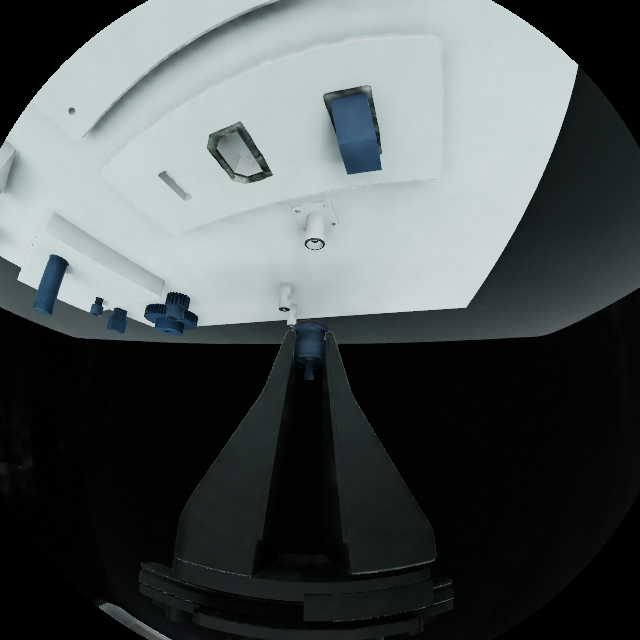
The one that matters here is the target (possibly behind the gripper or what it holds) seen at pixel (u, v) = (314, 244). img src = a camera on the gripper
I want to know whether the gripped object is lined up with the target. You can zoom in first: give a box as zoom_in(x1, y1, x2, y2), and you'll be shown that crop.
zoom_in(200, 210, 420, 430)
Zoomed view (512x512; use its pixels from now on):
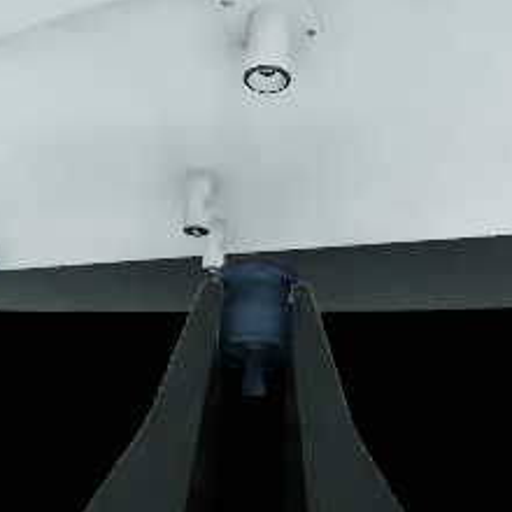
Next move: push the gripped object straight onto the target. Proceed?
Not yet. Swing the gripped object's tail end 15.6° away from the camera, pivoting on its leading end. Move the gripped object 10 mm towards the camera. Then slide it straight on.
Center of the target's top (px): (266, 81)
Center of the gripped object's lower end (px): (257, 276)
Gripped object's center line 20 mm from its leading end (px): (253, 387)
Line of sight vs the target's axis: 55.3°
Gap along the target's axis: 33 mm
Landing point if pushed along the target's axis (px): (264, 110)
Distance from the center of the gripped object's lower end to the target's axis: 10 mm
